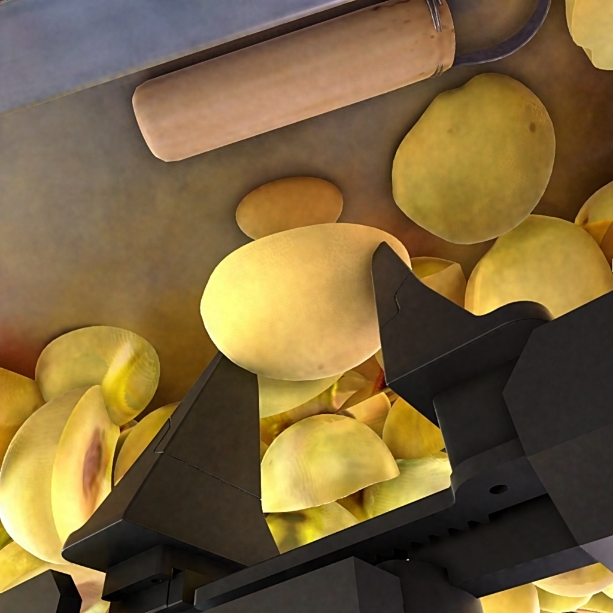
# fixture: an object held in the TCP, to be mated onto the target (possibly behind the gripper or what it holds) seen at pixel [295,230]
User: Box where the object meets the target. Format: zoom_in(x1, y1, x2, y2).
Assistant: zoom_in(220, 150, 500, 430)
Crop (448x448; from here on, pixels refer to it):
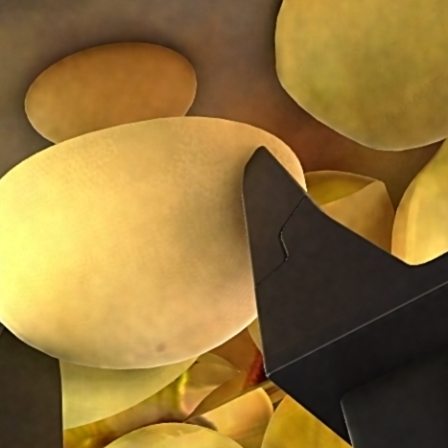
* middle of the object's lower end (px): (138, 224)
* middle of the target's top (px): (120, 128)
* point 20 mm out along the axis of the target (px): (138, 187)
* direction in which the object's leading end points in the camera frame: [-0.22, -0.78, 0.58]
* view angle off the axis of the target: 41.1°
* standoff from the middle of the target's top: 32.4 mm
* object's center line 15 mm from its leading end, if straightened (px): (154, 279)
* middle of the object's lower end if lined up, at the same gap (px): (150, 228)
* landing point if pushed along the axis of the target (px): (109, 124)

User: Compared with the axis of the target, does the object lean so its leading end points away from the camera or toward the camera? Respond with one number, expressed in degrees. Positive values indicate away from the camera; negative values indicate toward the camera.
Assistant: -5.4

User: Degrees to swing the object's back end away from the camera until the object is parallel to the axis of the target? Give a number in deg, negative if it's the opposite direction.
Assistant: -5.4

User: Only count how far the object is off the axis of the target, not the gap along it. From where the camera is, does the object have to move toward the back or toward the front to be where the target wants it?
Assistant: back

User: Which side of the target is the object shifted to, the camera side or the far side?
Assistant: The camera side, 2.1 mm.
